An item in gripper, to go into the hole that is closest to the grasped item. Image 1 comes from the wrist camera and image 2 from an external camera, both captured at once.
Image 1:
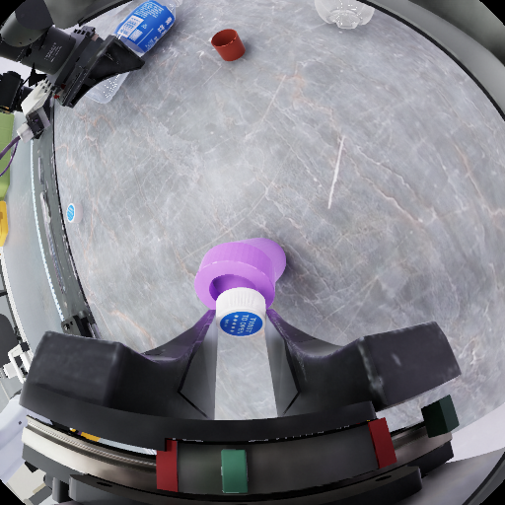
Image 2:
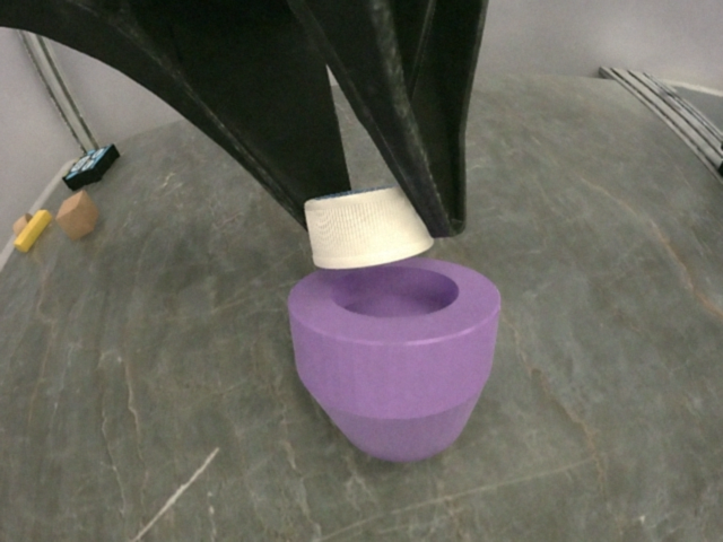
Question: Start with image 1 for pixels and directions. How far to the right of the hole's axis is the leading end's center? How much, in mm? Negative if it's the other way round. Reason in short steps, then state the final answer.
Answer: Leading end at [240, 304], hole at [233, 293]
Gap along the axis ≈ 8.9 mm
Pushed straight in, it lands at [242, 294]
Its miss has a component of 9.1 px right
Scale that way ≈ 1.53 px/mm
Offset = 9.1 / 1.53 = 5.9 mm
Answer: 5.9
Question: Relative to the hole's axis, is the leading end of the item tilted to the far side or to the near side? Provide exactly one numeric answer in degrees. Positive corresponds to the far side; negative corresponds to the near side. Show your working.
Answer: Leading end at [240, 304]
10 mm back along its center line: [241, 317]
If it were straight, that would be at [238, 317]
The difference has a component of 0.3 px to the near side
At about 0.99 px/mm, that's 0.3 / 0.99 = 0.3 mm
Its tail end leans asin(0.3 / 10) = 2° that way, so its leading end points to the far side
Answer: 2
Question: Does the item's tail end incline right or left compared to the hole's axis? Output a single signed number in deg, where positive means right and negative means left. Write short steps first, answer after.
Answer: Leading end at [240, 304]
10 mm back along its center line: [241, 317]
If it were straight, that would be at [238, 317]
The difference has a component of 2.7 px right
At about 1.68 px/mm, that's 2.7 / 1.68 = 1.6 mm
Its tail end leans asin(1.6 / 10) = 9° that way, so its leading end points left
Answer: 9
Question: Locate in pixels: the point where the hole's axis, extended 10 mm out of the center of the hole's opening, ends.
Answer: [231, 304]
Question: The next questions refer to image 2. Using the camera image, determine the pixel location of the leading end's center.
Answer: [373, 251]
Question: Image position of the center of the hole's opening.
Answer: [394, 287]
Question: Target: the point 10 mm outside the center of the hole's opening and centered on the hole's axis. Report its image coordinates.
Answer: [393, 250]
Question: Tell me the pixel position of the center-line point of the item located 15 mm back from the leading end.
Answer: [363, 192]
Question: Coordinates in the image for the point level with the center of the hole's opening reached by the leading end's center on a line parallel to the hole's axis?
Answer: [374, 283]
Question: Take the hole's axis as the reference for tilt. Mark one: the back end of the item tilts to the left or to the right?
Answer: left
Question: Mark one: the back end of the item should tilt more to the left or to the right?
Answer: right
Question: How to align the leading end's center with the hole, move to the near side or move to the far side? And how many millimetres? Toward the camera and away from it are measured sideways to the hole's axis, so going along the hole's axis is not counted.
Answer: Near side, 3.2 mm
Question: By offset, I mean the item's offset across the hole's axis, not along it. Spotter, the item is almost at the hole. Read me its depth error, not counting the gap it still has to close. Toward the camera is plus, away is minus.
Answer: -3.2 mm
